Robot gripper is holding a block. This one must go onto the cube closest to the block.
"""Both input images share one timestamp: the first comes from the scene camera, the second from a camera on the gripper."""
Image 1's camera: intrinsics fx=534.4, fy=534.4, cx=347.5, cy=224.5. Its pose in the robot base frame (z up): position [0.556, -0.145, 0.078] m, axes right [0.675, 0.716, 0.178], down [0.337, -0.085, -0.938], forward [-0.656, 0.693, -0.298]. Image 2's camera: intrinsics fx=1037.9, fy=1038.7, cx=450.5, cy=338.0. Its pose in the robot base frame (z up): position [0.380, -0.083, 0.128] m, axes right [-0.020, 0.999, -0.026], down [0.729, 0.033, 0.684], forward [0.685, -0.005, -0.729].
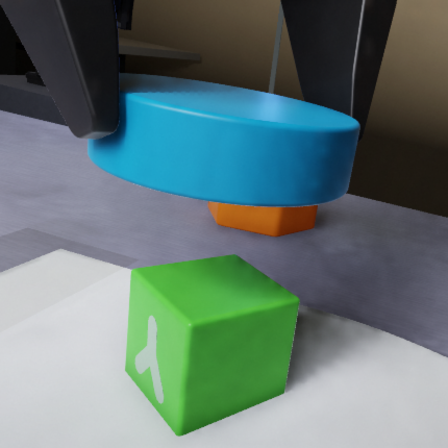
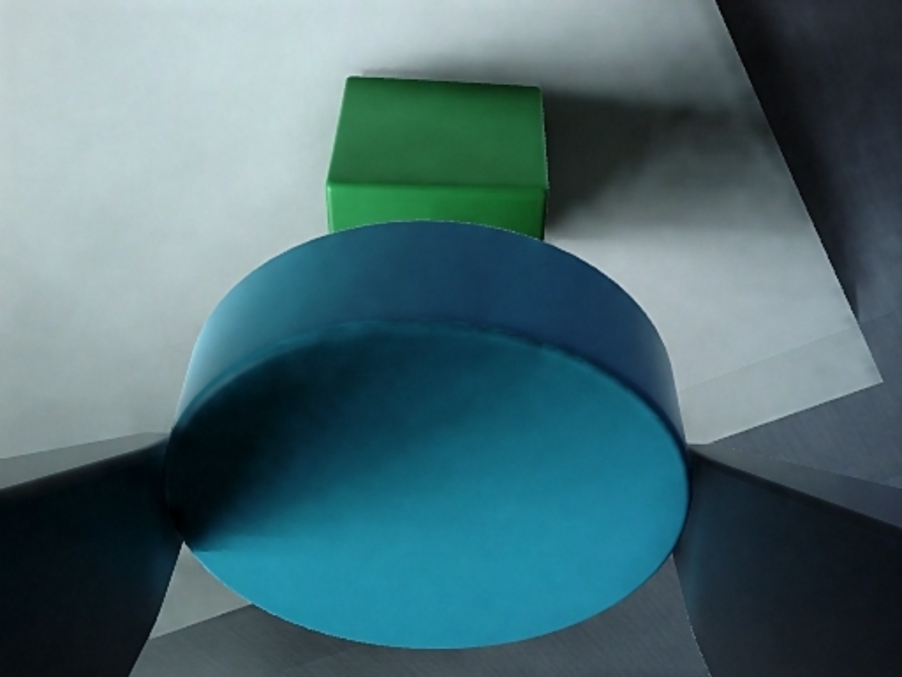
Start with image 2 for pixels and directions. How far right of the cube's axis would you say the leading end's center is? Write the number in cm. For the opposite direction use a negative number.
0.0
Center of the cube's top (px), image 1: (216, 282)
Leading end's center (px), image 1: (225, 167)
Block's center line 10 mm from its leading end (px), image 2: (428, 481)
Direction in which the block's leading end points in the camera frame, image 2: [0.02, -0.69, 0.72]
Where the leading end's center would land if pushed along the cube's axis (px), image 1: (213, 278)
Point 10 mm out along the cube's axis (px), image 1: (221, 240)
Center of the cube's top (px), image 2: (435, 274)
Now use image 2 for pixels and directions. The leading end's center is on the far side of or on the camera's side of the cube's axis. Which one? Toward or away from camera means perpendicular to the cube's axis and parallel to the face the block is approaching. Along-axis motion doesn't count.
Camera's side
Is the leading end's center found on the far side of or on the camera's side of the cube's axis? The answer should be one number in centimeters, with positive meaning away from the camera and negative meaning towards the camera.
-0.2
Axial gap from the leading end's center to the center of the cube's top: 2.5 cm
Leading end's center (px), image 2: (431, 407)
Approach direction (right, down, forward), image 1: [-0.18, 0.94, 0.30]
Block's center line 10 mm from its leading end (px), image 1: (231, 119)
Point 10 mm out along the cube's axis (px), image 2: (432, 328)
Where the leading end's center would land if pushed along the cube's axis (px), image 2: (439, 260)
